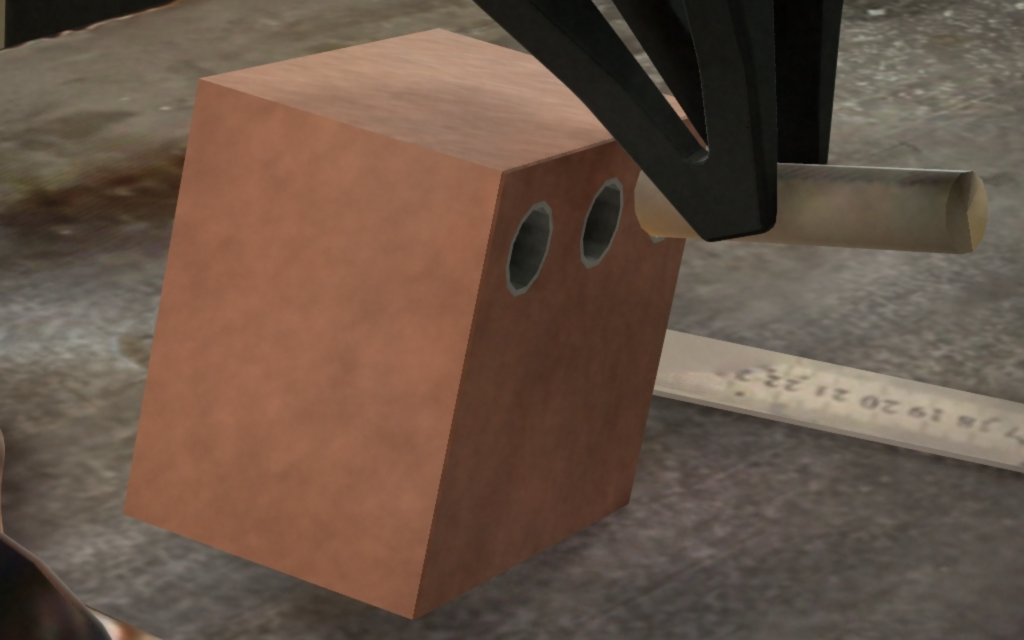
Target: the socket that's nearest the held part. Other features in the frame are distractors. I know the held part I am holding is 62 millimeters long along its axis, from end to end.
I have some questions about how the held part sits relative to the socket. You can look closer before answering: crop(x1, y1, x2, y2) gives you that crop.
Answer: crop(530, 10, 1010, 490)
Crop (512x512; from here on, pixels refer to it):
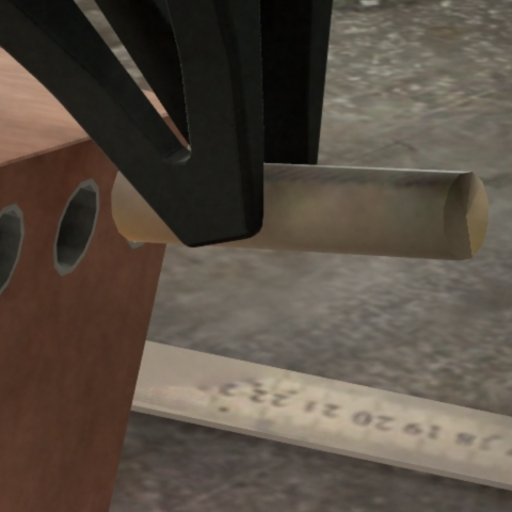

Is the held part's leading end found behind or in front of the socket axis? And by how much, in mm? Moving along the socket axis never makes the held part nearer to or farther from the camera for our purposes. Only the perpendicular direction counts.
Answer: 3.7 mm in front

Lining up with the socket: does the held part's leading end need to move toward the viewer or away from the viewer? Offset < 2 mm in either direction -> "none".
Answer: Away

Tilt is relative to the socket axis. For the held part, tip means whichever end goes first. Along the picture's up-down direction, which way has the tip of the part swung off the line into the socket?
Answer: Downward

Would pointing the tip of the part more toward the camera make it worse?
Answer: No
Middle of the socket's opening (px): (76, 226)
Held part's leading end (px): (135, 199)
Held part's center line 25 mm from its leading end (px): (264, 205)
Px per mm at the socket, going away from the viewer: 2.2

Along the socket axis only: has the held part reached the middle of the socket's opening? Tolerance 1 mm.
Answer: No
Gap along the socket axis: 9.8 mm
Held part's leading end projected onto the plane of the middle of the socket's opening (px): (81, 182)
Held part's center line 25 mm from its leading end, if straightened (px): (275, 241)
